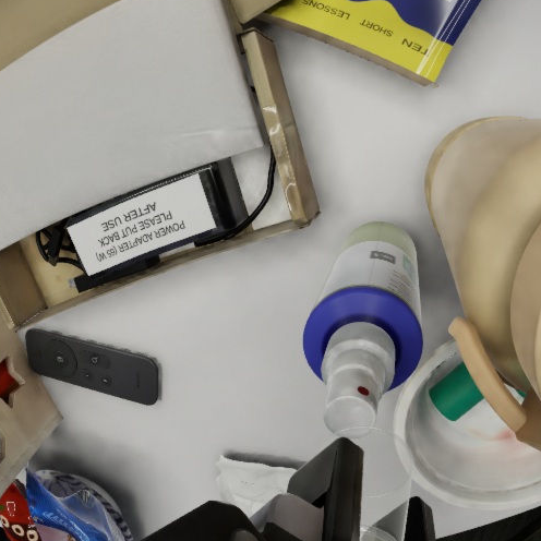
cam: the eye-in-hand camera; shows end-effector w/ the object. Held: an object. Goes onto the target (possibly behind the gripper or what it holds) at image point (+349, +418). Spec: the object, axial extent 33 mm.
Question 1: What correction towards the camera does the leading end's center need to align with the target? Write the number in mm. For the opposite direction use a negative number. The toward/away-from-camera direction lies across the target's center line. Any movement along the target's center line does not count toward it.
-2.6
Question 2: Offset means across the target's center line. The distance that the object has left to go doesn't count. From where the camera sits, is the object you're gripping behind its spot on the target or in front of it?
In front
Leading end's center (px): (365, 463)
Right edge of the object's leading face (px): (413, 469)
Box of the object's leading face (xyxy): [317, 424, 413, 496]
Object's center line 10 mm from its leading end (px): (363, 487)
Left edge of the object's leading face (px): (317, 456)
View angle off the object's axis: 41.9 degrees
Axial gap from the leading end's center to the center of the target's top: 23.8 mm
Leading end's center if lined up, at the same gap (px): (342, 466)
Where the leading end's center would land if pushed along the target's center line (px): (370, 415)
